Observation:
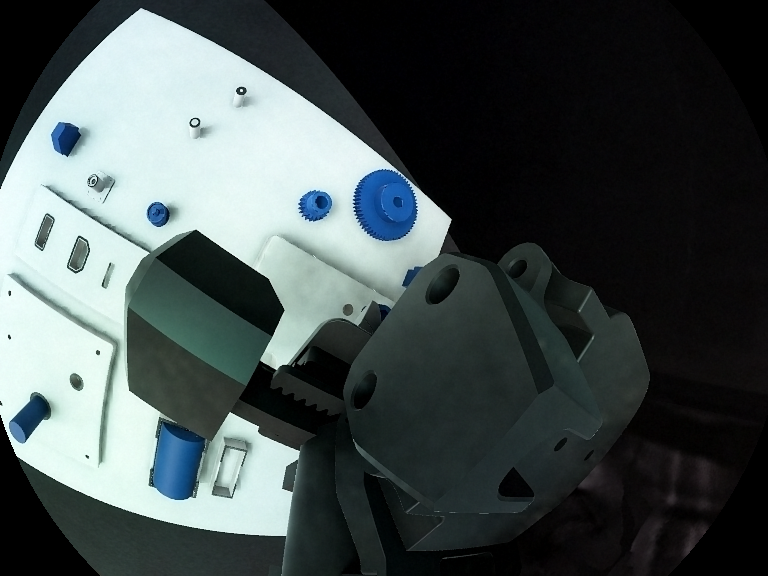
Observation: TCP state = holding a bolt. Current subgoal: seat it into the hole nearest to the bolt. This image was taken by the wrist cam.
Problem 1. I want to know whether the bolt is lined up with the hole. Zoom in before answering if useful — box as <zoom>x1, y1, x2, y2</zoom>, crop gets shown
<zoom>320, 260, 420, 360</zoom>
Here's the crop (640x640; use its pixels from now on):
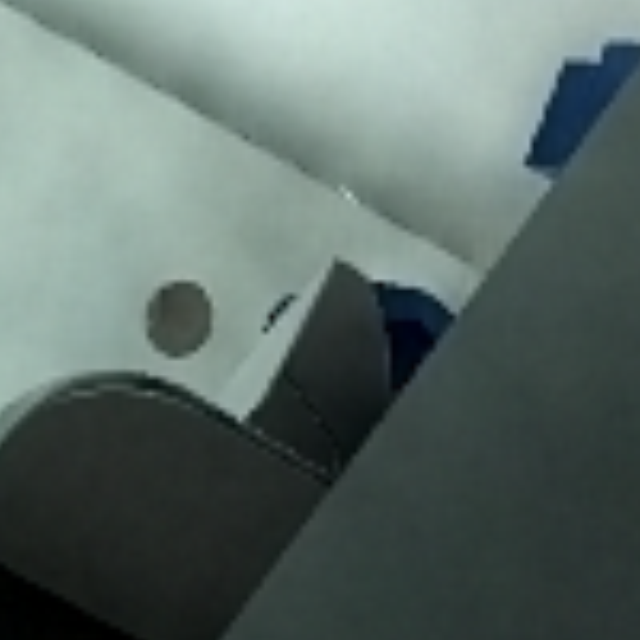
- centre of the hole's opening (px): [180, 319]
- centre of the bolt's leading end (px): [298, 331]
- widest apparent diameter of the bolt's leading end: 77 px
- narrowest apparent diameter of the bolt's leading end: 72 px
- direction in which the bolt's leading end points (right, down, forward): [-0.39, 0.00, 0.92]
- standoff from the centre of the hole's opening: 25 mm
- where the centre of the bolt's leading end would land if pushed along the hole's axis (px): [185, 299]
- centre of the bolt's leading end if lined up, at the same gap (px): [292, 353]
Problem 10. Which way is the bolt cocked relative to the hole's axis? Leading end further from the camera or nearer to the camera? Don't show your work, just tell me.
further
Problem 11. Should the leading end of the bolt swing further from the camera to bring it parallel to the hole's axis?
no
